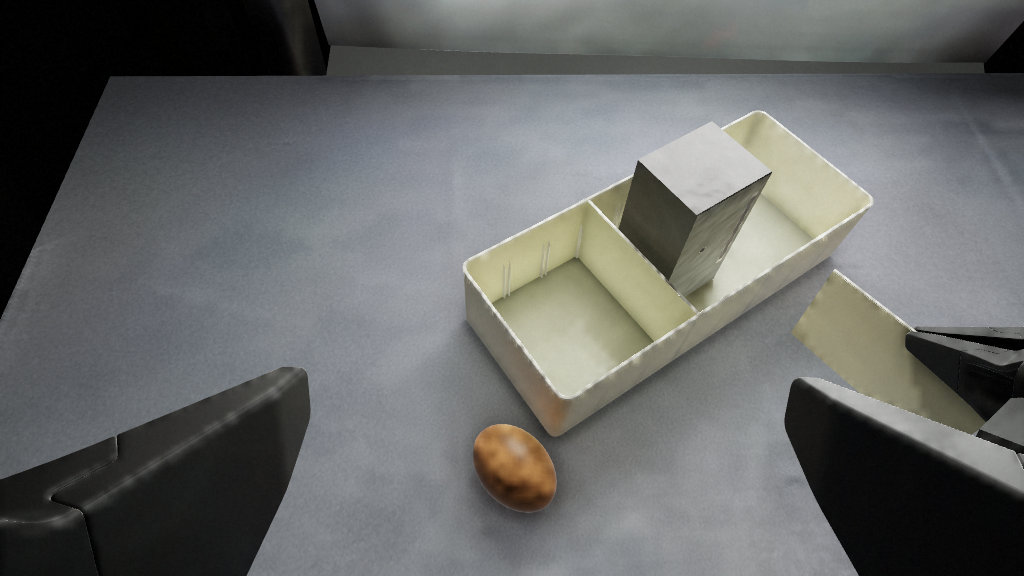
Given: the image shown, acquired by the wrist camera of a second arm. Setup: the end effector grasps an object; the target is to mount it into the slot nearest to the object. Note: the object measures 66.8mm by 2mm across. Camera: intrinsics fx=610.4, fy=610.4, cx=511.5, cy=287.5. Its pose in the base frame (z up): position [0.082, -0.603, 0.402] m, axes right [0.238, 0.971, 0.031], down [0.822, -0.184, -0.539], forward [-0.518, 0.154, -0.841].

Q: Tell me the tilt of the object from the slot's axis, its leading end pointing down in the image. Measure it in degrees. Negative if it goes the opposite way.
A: 3
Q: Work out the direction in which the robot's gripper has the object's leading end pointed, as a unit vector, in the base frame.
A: [-0.93, -0.36, -0.08]
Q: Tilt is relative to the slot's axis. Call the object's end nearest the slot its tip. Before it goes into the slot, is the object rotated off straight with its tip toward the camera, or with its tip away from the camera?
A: It's rotated with its tip away from the camera.
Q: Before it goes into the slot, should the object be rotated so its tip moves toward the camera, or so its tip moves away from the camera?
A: It should be rotated so its tip moves toward the camera.
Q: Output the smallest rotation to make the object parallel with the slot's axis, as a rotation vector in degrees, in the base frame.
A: [-2, 4, -1]
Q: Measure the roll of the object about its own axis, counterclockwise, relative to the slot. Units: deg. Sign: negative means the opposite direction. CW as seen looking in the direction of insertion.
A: -5
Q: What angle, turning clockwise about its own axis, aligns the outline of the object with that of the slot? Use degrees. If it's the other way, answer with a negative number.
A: -5
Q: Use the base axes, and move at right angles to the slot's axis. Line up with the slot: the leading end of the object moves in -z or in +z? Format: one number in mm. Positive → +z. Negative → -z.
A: 7.1
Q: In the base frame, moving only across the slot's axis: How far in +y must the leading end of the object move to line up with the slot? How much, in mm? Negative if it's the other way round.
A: -3.8
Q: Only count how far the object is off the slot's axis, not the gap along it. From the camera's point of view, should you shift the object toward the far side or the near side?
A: The near side
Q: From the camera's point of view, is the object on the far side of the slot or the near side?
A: The far side
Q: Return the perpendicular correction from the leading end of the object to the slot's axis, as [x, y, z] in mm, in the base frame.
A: [1.4, -3.8, 7.1]
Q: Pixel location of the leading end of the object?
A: (811, 302)
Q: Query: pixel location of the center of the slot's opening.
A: (735, 229)
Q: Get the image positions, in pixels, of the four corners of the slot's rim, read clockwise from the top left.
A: (751, 198), (756, 194), (722, 257), (717, 260)
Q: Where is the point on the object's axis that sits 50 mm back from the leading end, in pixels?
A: (877, 356)
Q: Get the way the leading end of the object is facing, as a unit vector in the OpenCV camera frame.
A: [-0.57, -0.65, 0.50]
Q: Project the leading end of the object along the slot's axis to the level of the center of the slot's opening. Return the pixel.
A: (736, 233)
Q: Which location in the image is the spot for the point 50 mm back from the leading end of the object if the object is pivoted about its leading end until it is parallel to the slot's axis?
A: (873, 360)
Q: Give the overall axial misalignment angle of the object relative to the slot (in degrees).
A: 5°
